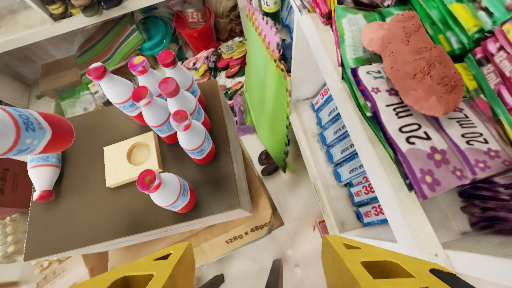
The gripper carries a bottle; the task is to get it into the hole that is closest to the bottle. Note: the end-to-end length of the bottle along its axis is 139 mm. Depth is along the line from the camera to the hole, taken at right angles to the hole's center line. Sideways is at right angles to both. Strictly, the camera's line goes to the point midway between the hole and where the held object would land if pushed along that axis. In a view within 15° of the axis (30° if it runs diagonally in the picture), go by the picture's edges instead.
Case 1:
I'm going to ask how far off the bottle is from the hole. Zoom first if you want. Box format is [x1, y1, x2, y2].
[0, 30, 240, 270]
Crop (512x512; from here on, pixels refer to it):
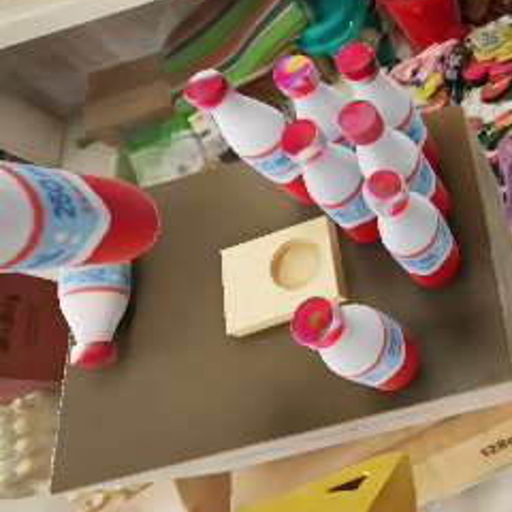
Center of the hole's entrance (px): (295, 263)
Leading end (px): (116, 221)
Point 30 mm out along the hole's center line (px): (272, 251)

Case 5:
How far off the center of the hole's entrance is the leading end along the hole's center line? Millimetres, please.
Can't tell exactly from this far: about 122 to 170 mm. A closer look would settle it.
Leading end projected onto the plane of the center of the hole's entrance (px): (277, 286)

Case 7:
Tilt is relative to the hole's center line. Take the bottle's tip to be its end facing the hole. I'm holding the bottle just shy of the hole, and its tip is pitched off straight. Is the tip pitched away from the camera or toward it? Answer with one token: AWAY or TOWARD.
AWAY

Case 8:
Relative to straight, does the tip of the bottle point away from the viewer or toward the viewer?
away

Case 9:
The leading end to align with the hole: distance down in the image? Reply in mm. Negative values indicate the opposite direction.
-23.2

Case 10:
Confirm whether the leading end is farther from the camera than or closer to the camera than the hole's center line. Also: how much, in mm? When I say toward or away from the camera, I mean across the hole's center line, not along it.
3.1 mm farther

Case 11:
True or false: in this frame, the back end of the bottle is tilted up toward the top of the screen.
False

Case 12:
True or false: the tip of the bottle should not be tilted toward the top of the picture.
True
